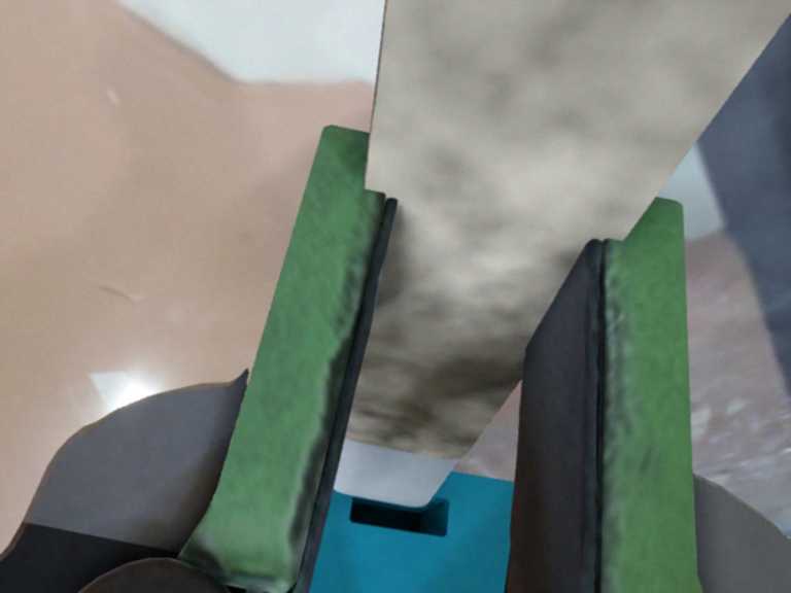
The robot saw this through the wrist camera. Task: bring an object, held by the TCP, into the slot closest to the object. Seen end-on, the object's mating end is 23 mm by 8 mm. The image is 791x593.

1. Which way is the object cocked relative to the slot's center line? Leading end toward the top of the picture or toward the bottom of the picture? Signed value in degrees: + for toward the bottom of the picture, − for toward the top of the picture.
6

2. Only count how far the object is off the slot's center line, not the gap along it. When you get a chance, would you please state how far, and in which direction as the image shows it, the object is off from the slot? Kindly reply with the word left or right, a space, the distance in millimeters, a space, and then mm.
left 6 mm

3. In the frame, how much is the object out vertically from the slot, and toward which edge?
6 mm, toward the top edge

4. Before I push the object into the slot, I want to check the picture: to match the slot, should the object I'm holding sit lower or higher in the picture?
lower

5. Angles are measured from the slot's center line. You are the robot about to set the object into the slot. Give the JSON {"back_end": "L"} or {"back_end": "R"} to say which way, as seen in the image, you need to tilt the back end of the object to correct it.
{"back_end": "R"}

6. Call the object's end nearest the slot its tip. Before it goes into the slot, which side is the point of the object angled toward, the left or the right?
It's angled toward the right.

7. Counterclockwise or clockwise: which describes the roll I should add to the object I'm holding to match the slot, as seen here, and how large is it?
Counterclockwise, 2°.

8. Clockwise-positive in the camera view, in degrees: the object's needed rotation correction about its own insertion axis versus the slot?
-2°
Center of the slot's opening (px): (400, 510)
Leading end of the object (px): (379, 484)
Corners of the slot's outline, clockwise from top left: (354, 483), (449, 499), (446, 537), (348, 521)
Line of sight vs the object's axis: 15°
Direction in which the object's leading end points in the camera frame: [-0.12, 0.51, 0.85]

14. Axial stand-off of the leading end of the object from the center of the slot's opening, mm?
Unclear from nearly end-on: roughly 0 to 17 mm. A look from the side would settle it.
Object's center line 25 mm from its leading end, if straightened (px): (397, 466)
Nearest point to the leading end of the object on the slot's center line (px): (403, 508)
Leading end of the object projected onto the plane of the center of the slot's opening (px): (377, 486)
